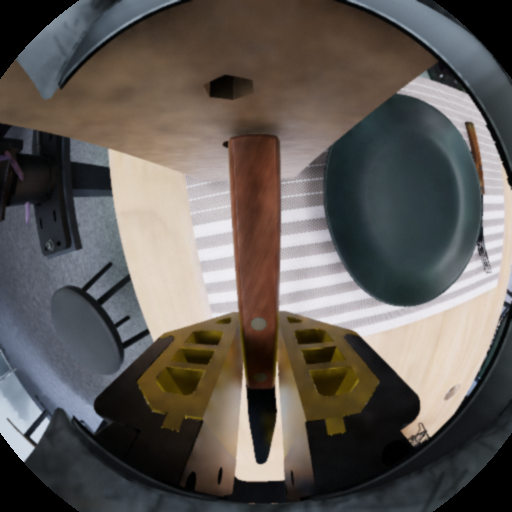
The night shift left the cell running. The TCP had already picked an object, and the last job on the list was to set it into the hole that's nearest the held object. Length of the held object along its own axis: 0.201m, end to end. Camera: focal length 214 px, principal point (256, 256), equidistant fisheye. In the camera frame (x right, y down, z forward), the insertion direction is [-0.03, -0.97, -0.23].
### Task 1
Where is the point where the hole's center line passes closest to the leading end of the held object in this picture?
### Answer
(245, 145)
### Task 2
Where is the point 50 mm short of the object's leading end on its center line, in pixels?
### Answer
(258, 285)
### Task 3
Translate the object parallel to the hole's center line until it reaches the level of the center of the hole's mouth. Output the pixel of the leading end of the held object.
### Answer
(253, 133)
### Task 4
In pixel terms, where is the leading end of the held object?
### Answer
(253, 134)
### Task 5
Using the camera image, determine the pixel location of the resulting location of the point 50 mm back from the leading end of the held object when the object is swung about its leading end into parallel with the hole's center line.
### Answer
(258, 285)
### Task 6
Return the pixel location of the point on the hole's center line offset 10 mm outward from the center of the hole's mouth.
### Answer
(246, 169)
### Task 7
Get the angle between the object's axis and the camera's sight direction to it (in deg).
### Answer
71°
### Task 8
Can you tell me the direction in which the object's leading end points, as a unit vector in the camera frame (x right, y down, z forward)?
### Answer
[-0.03, -0.97, -0.23]
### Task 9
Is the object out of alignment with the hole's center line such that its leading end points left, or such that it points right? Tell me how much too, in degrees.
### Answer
0°
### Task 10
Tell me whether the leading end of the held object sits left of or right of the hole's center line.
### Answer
right
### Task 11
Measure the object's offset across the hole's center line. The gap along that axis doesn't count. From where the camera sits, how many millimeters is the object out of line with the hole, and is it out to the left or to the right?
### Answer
2.8 mm, to the right
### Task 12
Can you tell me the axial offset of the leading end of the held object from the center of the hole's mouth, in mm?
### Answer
0.6 mm
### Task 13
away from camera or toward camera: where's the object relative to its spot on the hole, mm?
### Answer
toward camera, 12.4 mm
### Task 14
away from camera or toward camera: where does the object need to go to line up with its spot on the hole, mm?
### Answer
away from camera, 12.4 mm
